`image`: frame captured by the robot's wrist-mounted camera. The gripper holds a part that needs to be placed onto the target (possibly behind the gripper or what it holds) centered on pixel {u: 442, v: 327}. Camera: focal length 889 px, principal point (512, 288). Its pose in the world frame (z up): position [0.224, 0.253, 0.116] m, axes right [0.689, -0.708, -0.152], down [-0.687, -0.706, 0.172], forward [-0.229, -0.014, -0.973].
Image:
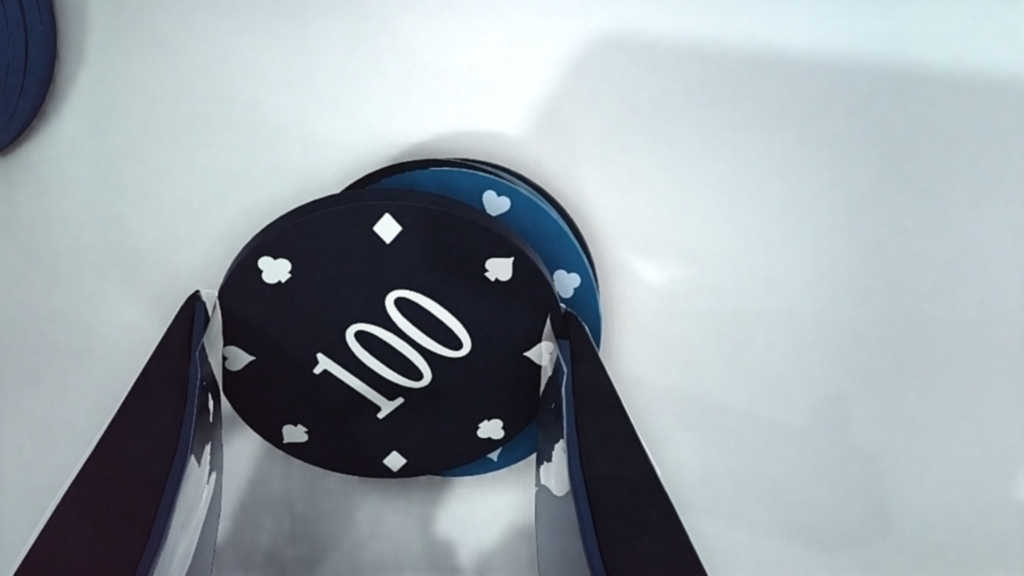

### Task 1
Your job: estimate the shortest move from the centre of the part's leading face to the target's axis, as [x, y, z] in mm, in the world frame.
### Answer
[2.0, -3.0, 0.0]

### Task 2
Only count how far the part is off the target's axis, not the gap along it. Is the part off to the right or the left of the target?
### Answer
It's off to the left.

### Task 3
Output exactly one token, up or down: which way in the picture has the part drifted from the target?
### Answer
up

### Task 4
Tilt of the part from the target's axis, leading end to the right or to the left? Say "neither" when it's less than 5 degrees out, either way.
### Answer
Left

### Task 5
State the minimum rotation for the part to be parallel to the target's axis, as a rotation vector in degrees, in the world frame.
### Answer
[-27, 9, 0]

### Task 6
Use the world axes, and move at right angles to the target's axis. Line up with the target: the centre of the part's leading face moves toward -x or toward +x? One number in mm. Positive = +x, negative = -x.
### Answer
+2.0

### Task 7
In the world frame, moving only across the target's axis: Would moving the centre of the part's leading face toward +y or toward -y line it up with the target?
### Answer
-y

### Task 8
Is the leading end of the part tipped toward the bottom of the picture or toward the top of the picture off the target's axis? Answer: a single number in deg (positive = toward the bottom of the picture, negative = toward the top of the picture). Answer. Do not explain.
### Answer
-25
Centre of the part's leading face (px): (392, 339)
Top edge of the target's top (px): (439, 167)
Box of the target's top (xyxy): [292, 171, 597, 475]
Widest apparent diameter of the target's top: 317 px
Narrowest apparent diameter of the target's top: 297 px
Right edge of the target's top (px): (601, 333)
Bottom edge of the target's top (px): (444, 478)
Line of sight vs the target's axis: 18 degrees
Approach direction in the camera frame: [0.15, -0.17, 0.97]
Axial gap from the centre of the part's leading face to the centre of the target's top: 9.5 mm
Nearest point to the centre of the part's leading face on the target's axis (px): (422, 346)
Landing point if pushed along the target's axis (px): (414, 321)
